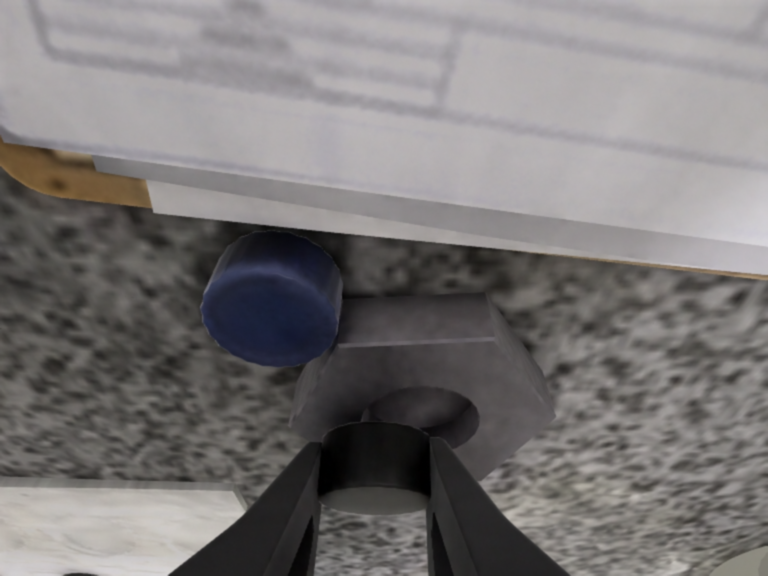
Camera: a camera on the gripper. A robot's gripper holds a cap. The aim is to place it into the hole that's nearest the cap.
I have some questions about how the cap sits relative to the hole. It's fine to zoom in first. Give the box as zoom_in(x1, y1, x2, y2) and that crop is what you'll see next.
zoom_in(260, 246, 590, 576)
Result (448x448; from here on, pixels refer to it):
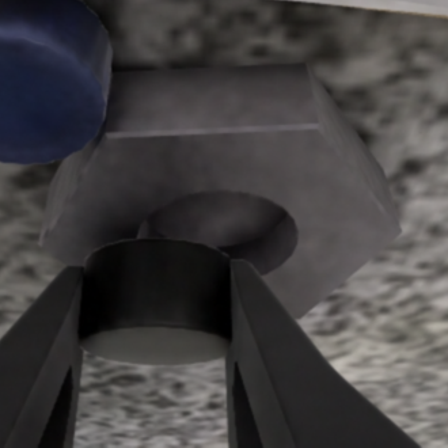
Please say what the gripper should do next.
Swing the cap's tail end 13° toward the camera, pivoting on its leading end. Shift the cap 9.7 mm right and 1.3 mm toward the camera. Then guide it straight in.
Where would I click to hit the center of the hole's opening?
(217, 241)
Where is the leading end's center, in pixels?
(159, 264)
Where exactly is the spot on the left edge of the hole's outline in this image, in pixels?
(136, 241)
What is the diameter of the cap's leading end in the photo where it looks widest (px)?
152 px
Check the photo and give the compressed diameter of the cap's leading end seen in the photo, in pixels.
54 px
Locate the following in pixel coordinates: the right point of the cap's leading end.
(236, 265)
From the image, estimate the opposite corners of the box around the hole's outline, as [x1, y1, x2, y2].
[136, 190, 298, 284]
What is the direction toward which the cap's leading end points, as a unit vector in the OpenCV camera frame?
[0.02, -0.80, 0.60]
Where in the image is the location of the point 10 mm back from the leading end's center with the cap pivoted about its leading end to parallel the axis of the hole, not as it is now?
(157, 321)
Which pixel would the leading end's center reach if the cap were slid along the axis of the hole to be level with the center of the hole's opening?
(159, 245)
